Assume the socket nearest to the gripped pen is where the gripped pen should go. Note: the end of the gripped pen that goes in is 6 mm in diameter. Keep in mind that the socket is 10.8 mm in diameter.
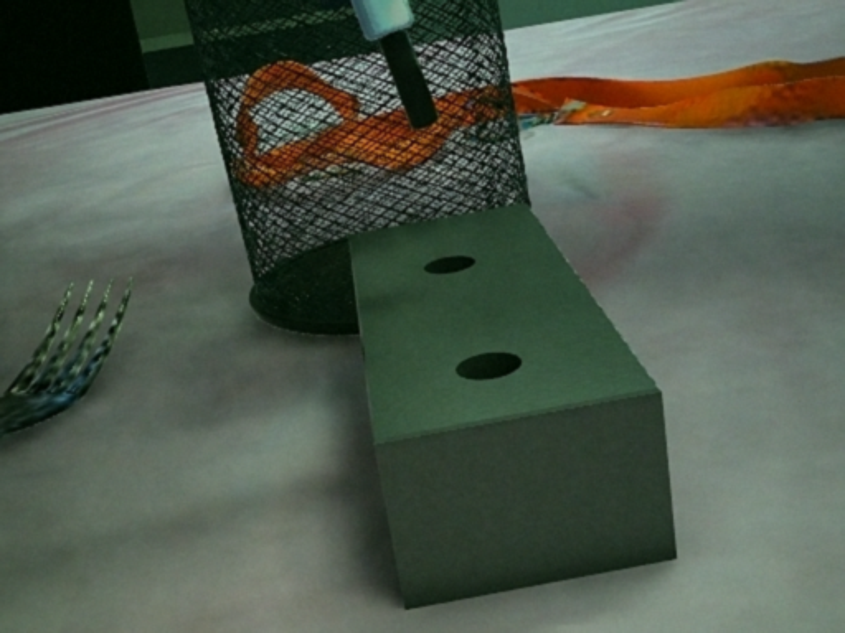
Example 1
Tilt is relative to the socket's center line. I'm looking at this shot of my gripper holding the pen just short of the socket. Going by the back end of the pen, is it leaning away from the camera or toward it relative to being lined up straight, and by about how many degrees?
Away from the camera, 7°

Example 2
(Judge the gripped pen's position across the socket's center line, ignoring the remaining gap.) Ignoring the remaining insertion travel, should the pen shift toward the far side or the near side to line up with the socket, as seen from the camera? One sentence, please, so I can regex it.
It should shift toward the far side.

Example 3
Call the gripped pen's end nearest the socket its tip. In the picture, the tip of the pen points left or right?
right

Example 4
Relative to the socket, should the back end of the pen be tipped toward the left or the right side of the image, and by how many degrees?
Toward the right side, 12 degrees

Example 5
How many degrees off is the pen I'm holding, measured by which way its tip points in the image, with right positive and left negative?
12°
